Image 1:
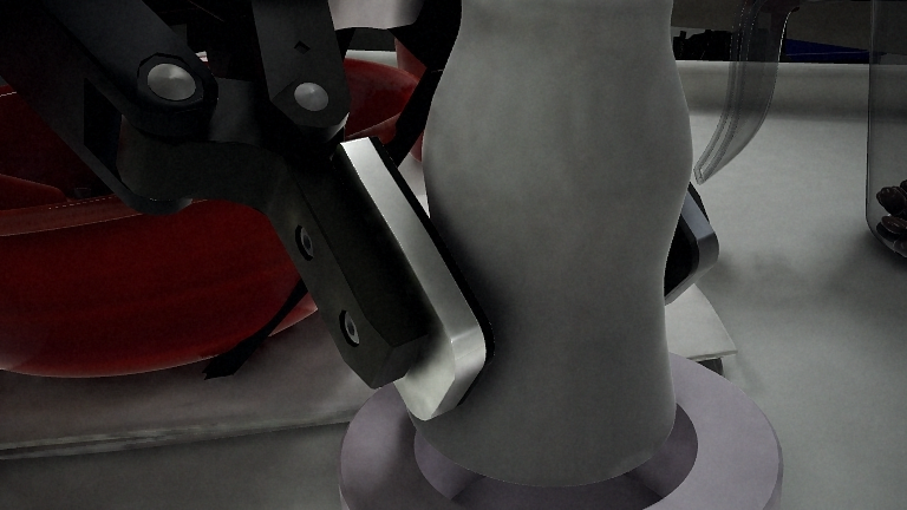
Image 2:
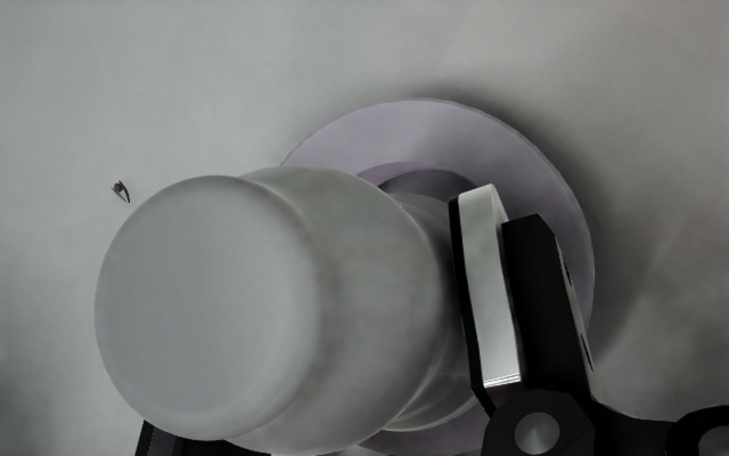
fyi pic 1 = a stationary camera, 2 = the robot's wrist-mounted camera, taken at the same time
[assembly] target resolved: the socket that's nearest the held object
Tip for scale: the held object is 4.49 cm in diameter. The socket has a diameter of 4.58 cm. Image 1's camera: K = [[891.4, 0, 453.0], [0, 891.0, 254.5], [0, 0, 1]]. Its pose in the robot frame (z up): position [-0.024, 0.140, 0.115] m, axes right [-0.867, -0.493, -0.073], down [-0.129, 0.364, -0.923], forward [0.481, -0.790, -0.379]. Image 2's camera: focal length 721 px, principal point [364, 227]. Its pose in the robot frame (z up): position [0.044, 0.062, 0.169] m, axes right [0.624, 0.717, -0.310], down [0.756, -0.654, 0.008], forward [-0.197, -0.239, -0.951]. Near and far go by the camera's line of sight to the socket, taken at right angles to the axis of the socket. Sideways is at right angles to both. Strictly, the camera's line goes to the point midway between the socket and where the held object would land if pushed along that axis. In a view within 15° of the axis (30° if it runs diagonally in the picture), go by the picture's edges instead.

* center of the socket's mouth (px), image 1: [553, 433]
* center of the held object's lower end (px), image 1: [538, 395]
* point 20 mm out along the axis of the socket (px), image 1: [549, 325]
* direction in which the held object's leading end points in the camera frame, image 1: [-0.01, 0.88, 0.47]
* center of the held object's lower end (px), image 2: [398, 310]
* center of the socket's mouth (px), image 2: [404, 278]
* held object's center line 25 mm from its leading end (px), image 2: [350, 308]
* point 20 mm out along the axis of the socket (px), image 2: [374, 286]
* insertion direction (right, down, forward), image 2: [0.31, -0.01, 0.95]
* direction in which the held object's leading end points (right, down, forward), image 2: [0.35, 0.11, 0.93]
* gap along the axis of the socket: 4 mm
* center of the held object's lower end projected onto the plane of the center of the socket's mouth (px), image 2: [403, 307]
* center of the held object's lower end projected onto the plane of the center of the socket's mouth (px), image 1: [539, 415]
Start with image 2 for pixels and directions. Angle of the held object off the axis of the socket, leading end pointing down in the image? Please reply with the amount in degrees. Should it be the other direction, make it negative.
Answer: +7.5
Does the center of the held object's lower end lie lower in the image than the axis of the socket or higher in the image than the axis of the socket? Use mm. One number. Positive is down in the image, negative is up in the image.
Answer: +5
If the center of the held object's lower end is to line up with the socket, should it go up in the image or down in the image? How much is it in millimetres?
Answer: 5 mm up
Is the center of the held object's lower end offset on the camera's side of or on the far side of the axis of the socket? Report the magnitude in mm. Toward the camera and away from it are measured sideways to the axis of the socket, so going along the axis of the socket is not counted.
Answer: 2 mm to the far side
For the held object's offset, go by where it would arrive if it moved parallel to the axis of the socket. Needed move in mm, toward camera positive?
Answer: 2 mm
